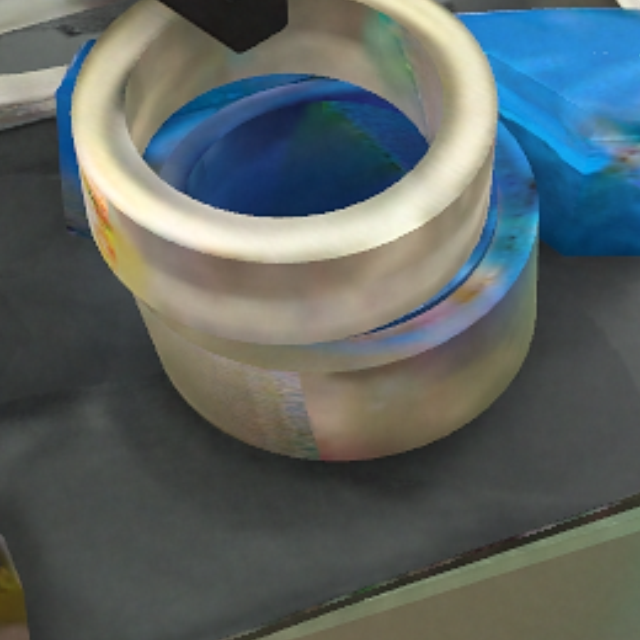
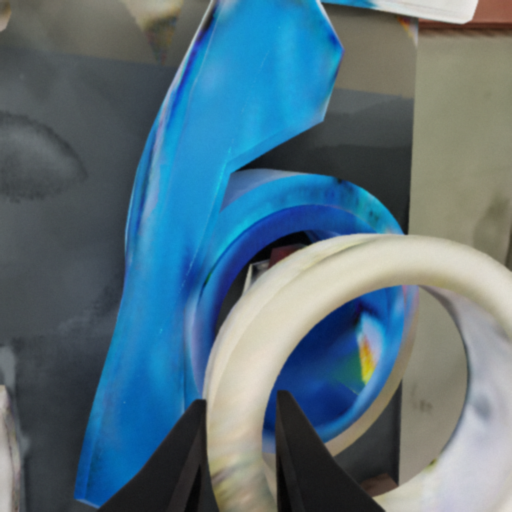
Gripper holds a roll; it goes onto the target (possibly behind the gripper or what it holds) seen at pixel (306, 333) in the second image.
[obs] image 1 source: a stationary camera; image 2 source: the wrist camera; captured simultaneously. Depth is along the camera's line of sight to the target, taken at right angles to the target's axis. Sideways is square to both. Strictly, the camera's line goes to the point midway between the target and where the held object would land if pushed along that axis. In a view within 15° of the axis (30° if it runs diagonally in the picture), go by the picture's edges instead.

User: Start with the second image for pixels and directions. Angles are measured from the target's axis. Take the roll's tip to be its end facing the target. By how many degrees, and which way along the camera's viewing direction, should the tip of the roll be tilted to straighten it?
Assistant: 6° toward the camera
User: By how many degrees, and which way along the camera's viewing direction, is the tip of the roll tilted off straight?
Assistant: 6° away from the camera
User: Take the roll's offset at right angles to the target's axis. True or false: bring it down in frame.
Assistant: False
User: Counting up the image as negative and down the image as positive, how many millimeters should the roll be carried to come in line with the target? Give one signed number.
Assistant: -3.7 mm
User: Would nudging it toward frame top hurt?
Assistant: No
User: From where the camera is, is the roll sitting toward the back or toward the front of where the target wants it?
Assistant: back
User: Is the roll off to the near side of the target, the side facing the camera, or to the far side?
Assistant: far
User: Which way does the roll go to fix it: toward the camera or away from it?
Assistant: Toward the camera, 13.7 mm.
